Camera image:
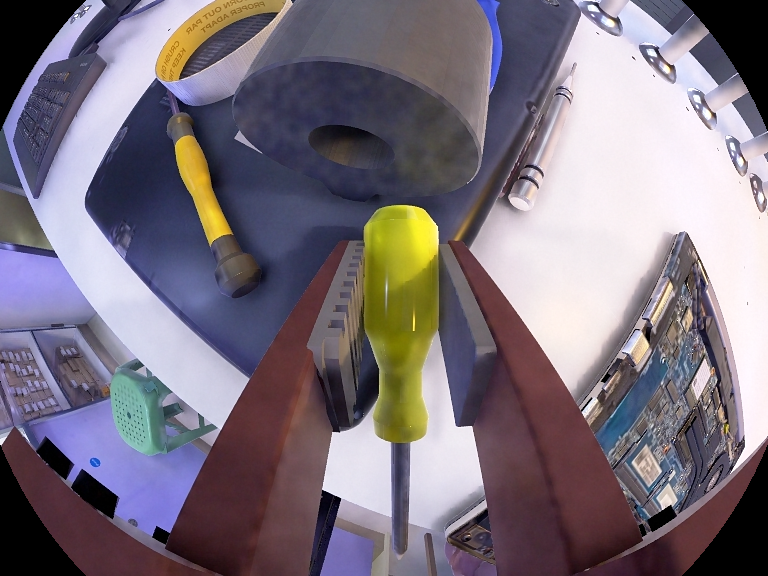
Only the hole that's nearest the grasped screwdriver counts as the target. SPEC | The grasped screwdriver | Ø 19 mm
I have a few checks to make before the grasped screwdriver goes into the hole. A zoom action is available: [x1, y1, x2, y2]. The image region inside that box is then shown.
[230, 80, 670, 520]
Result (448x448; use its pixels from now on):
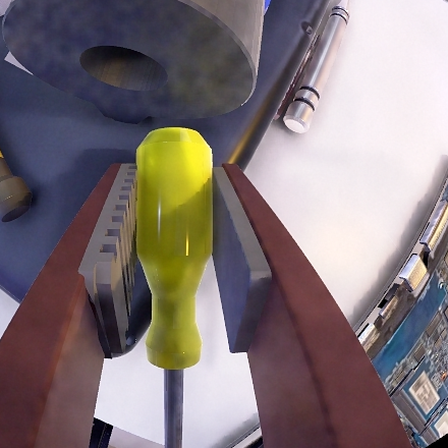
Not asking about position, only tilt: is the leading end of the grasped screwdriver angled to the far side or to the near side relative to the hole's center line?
Far side
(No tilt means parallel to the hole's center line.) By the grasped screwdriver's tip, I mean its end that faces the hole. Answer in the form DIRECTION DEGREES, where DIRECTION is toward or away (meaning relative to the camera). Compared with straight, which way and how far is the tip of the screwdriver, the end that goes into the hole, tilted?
away 2.6
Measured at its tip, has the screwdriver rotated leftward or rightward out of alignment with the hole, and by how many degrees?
Leftward, 13.2°
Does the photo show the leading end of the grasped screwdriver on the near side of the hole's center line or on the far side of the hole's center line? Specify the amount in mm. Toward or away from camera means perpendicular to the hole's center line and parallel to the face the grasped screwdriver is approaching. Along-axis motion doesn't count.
9.2 mm to the far side
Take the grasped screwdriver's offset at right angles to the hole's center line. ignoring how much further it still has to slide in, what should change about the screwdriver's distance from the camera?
make it closer
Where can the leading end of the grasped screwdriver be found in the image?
[173, 134]
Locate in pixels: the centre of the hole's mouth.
[123, 70]
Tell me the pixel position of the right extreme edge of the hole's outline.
[167, 81]
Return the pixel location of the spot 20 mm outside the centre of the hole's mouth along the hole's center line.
[99, 151]
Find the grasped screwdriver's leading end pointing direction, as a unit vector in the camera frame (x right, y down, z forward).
[0.00, -1.00, 0.04]
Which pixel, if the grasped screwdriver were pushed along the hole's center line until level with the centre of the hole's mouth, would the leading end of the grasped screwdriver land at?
[181, 101]
